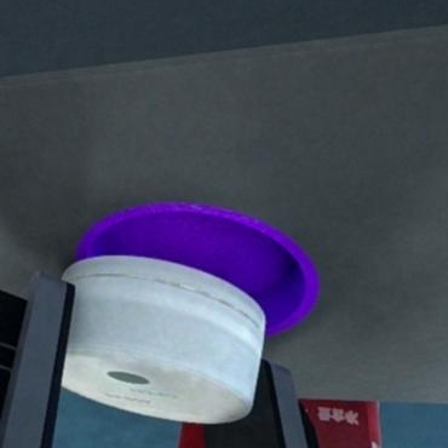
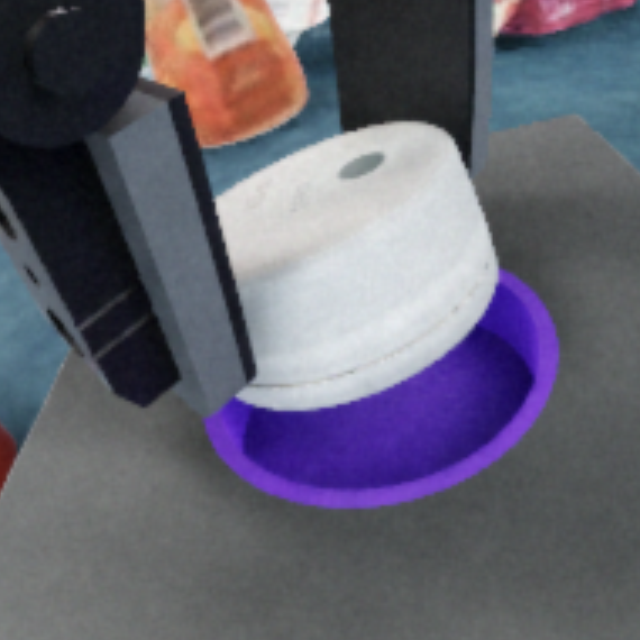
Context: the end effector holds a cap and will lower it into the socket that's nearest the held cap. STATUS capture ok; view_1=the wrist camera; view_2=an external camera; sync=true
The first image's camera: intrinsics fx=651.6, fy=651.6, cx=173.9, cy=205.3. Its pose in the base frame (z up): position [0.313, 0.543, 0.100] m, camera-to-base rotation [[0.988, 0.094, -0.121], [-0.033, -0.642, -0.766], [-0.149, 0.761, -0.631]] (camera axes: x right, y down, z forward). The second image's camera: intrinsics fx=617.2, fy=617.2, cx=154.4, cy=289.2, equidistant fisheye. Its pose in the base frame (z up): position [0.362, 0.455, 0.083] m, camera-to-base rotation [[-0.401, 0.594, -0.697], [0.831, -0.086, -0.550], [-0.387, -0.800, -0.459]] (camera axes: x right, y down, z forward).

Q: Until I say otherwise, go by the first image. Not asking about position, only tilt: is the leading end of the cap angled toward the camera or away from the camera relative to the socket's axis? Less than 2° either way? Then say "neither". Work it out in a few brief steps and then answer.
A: Leading end at x=162, y=303
10 mm back along its center line: x=151, y=351
If it were straight, that would be at x=154, y=349
The difference has a component of 4.1 px away from the camera
At about 2.44 px/mm, that's 4.1 / 2.44 = 1.7 mm
Its rear end leans asin(1.7 / 10) = 10° that way, so its leading end points toward the camera
Answer: Toward
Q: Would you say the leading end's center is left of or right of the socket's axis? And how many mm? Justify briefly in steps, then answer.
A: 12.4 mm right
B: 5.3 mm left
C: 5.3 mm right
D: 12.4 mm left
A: Leading end at x=162, y=303, socket at x=194, y=281
Gap along the axis ≈ 3.7 mm
Pushed straight in, it lands at x=165, y=287
Its miss has a component of 27.0 px left
Scale that way ≈ 5.07 px/mm
Offset = 27.0 / 5.07 = 5.3 mm
Answer: B
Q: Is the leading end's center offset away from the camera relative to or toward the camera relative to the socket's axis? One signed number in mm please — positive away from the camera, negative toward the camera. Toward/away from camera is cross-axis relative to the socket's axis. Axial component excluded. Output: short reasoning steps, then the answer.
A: The first image: leading end at x=162, y=303, socket at x=194, y=281
The second image: leading end at x=353, y=306, socket at x=374, y=354
Let g be the gap along the axis, d the offset away from the first image's camera, and s the offset to the right in the first image
s ≈ -5.3 mm
In the first image it looks 5.1 mm out along the axis: 0.84 g + 0.54 d + 0.01 s = 5.1
In the second image it looks -1.2 mm across the axis (right is positive): -0.91 d - 0.42 s = -1.2
Solving: g = 3.7 mm, d = 3.8 mm
Answer: 3.8
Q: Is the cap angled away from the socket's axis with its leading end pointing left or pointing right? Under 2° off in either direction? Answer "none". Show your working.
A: Leading end at x=162, y=303
10 mm back along its center line: x=151, y=351
If it were straight, that would be at x=154, y=349
The difference has a component of 2.5 px left
At about 5.34 px/mm, that's 2.5 / 5.34 = 0.5 mm
Its rear end leans asin(0.5 / 10) = 3° that way, so its leading end points right
Answer: Right
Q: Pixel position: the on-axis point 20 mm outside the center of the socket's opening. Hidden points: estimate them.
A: x=179, y=376
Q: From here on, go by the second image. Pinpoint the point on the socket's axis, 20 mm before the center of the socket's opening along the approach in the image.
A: x=338, y=220
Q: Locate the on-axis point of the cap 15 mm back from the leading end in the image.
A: x=308, y=209
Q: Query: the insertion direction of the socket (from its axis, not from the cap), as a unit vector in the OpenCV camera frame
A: [0.39, 0.80, 0.46]
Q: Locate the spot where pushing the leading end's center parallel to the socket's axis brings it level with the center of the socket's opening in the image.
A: x=358, y=327
